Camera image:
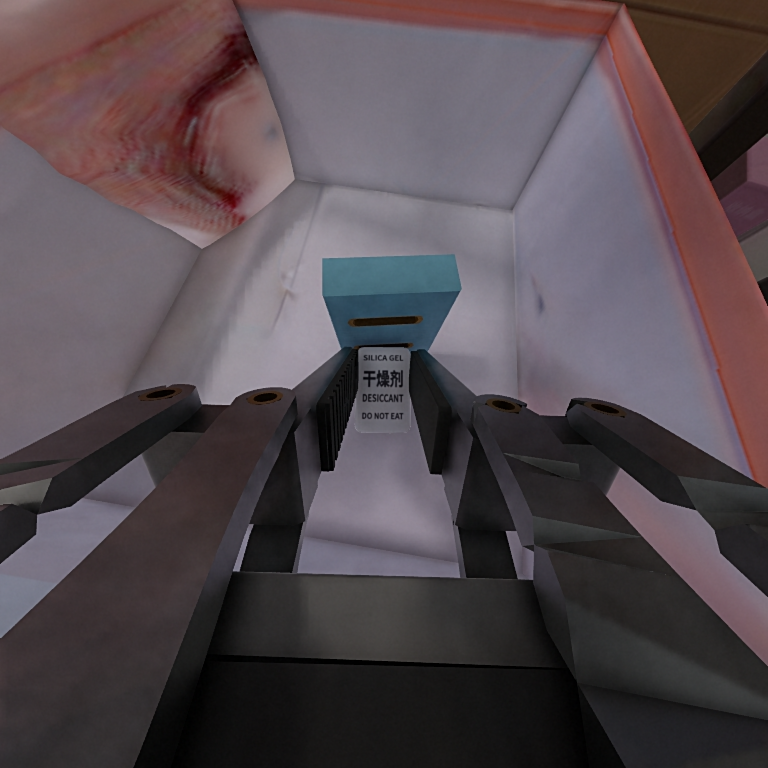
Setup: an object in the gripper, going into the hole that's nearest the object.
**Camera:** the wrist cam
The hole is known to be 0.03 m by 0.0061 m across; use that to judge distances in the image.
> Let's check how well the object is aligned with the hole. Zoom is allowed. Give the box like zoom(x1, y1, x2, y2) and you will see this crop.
zoom(330, 310, 480, 460)
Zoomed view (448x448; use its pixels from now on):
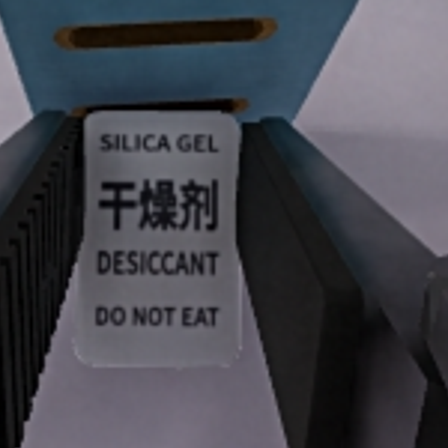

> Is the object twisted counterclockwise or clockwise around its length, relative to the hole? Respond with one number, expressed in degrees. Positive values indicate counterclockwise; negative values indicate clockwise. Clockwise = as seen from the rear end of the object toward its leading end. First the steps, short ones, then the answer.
Across its leading end, its midline runs from (87, 110) to (233, 111)
Matched to the hole, that would run from (86, 108) to (232, 112)
So it's rolled about 3° counterclockwise
Answer: 3

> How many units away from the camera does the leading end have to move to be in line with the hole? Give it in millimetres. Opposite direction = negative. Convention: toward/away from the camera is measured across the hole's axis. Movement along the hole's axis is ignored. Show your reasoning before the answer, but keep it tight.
Leading end at (160, 110), hole at (160, 110)
Gap along the axis ≈ 2.9 mm
Pushed straight in, it lands at (159, 95)
Its miss has a component of 14.2 px closer to the camera
Scale that way ≈ 2.4 px/mm
Offset = 14.2 / 2.4 = 5.9 mm
Answer: 5.9

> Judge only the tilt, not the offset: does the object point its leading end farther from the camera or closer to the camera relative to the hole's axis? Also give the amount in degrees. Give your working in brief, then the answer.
If it were straight, the object would be seen about 65° from end-on
It's seen about 72° from end-on
Its rear end leans 72 - 65 = 7° farther from the camera, so its leading end points closer to the camera
Answer: 7 degrees closer

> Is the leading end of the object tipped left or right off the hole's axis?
Right

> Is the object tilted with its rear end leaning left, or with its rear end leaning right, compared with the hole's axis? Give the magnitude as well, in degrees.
5 degrees left

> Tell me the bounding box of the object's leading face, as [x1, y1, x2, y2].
[86, 106, 233, 114]

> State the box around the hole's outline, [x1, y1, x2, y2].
[81, 99, 238, 119]

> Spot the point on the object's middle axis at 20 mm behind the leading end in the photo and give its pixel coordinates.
(158, 220)

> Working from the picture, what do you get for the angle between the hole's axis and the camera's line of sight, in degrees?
65

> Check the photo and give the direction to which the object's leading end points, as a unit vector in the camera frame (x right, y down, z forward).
[0.01, -0.99, 0.14]

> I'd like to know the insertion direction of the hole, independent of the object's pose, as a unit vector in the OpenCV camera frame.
[-0.08, -0.96, 0.28]

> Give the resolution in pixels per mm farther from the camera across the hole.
2.3

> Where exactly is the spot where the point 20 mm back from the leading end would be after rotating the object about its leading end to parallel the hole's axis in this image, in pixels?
(168, 217)
